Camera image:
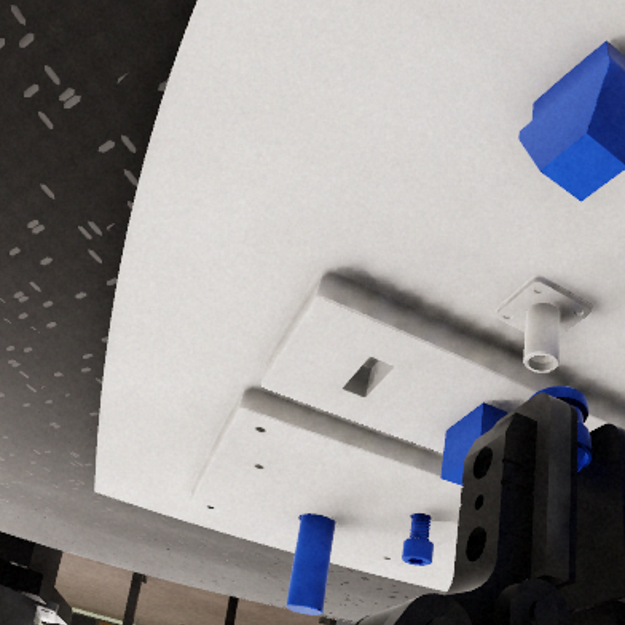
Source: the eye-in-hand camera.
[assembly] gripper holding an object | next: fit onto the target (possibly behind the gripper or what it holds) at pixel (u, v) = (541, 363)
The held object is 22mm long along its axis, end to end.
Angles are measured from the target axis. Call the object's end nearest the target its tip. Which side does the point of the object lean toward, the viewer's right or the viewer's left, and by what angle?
The viewer's left, 6°
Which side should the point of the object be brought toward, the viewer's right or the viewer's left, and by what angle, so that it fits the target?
The viewer's right, 6°
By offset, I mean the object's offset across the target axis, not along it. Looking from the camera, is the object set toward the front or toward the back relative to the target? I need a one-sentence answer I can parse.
It is set toward the front.
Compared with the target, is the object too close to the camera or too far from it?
Too close
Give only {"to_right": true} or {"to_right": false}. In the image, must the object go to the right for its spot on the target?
{"to_right": false}
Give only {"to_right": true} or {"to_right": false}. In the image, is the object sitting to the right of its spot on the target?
{"to_right": true}
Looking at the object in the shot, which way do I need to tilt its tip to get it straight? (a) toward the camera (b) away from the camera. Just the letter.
a
